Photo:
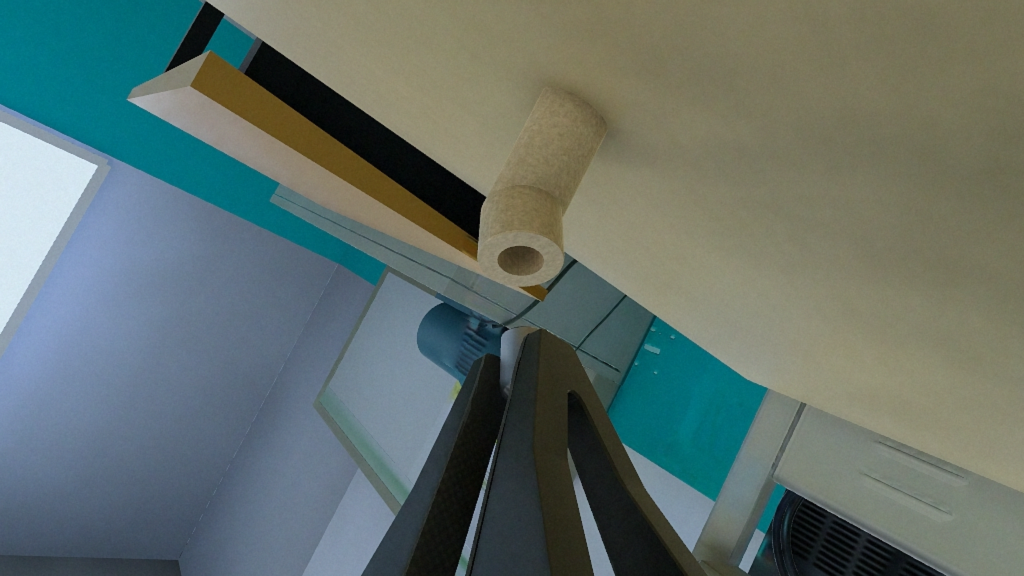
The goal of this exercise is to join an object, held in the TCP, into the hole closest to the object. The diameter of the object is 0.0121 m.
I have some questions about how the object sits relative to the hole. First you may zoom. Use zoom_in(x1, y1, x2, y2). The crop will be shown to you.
zoom_in(450, 200, 620, 370)
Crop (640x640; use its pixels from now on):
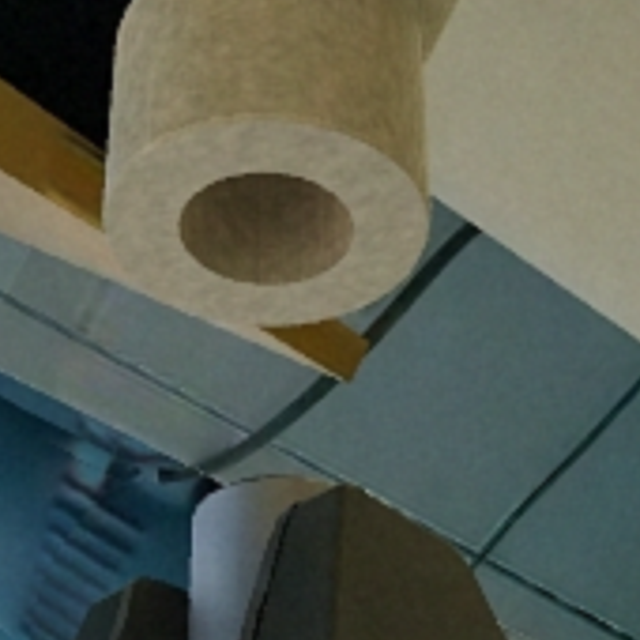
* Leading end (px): (285, 515)
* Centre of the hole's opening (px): (266, 230)
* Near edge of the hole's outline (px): (266, 171)
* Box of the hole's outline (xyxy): [177, 172, 353, 284]
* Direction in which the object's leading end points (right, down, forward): [0.01, -0.81, 0.58]
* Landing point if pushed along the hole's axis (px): (287, 195)

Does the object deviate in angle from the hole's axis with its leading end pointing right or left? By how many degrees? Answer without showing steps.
0°

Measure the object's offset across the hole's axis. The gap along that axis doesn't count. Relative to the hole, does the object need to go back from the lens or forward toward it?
Back from the lens, 4.1 mm.

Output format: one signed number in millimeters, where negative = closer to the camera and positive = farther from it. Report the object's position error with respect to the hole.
-4.1

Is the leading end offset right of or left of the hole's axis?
Right

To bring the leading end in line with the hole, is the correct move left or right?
Left
